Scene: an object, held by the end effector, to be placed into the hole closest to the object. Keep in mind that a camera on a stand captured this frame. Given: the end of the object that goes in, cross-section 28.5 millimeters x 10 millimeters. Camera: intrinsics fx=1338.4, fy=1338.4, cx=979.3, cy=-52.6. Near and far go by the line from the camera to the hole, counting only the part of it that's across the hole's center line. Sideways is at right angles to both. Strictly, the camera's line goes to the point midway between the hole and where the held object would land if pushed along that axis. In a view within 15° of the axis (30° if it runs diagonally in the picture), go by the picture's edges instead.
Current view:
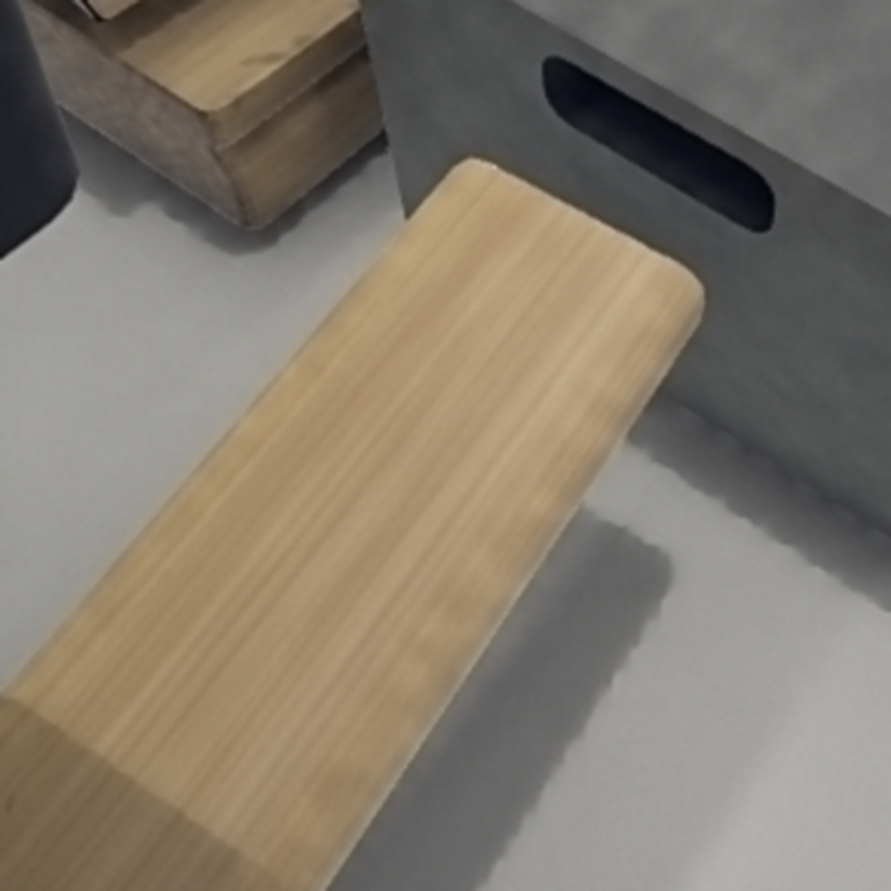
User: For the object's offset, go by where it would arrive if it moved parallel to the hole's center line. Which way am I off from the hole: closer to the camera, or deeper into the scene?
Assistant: Deeper into the scene.
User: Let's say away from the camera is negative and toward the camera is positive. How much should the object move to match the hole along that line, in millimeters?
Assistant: +1.4 mm
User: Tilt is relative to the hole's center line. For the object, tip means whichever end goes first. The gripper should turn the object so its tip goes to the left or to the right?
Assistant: So the tip goes to the right.
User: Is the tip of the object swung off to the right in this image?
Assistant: No.
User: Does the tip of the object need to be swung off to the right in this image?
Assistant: Yes.
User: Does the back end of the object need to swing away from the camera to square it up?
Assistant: No
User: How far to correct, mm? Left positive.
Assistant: 1.0 mm
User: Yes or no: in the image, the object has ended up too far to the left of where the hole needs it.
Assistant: No
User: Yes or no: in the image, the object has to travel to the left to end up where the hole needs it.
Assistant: Yes
